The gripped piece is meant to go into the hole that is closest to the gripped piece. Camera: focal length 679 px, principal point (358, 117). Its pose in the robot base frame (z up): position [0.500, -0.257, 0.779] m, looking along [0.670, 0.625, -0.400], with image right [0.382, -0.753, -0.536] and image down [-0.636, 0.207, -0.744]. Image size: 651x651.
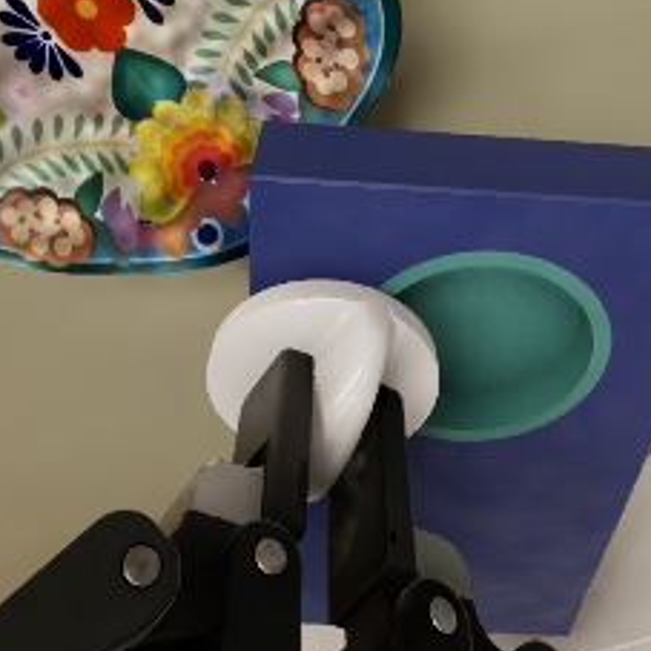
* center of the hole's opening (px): (476, 354)
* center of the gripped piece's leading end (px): (324, 366)
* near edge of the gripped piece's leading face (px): (312, 279)
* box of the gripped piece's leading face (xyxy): [211, 279, 436, 441]
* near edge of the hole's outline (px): (478, 266)
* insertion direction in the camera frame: [0.01, -0.48, 0.88]
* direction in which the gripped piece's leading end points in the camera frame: [0.00, -0.47, 0.89]
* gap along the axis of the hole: 2.0 mm
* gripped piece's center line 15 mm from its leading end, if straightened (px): (320, 425)
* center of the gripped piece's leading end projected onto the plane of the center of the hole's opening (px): (324, 359)
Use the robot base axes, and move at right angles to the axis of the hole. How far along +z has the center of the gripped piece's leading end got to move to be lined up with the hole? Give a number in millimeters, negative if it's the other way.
-16.9
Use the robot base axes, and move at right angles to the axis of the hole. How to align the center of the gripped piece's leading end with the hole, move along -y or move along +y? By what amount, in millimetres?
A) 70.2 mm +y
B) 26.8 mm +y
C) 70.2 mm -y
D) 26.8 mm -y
D
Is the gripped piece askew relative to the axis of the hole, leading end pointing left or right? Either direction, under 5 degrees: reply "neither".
neither
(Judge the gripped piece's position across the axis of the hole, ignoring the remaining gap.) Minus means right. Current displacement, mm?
34.3 mm
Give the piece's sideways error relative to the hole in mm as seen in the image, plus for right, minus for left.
-34.3 mm
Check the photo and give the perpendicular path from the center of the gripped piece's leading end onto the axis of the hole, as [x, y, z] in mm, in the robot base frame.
[13.3, -26.8, -16.9]
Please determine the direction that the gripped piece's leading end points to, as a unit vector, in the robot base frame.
[0.89, 0.45, -0.01]
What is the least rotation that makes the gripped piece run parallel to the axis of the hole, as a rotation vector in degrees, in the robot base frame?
[0, -1, -1]
